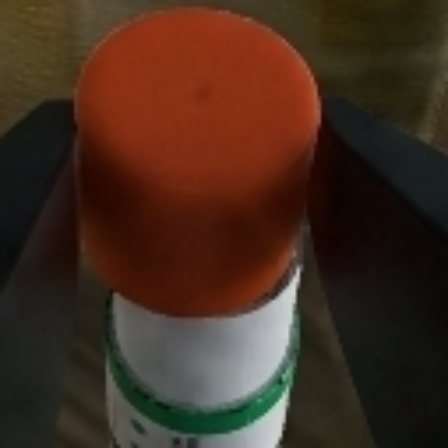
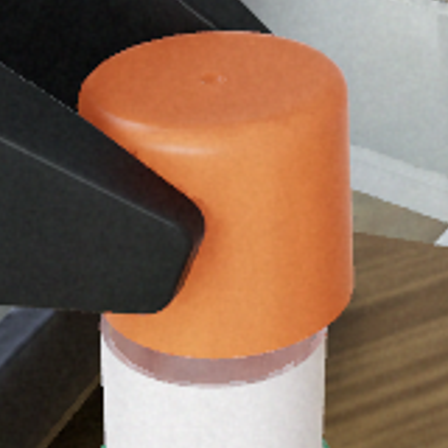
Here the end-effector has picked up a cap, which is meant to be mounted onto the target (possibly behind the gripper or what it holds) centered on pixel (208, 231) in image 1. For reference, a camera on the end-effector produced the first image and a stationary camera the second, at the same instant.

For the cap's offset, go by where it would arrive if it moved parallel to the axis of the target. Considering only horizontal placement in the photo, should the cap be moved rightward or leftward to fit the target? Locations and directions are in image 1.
It should be moved rightward.
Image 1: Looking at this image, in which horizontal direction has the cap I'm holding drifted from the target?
To the left.
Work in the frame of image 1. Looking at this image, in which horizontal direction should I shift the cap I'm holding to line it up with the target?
To the right.
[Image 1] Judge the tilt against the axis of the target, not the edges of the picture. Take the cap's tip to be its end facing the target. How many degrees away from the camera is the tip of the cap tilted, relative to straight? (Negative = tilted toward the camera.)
3°
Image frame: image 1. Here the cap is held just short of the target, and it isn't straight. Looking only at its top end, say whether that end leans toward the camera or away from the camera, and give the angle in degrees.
Toward the camera, 3°
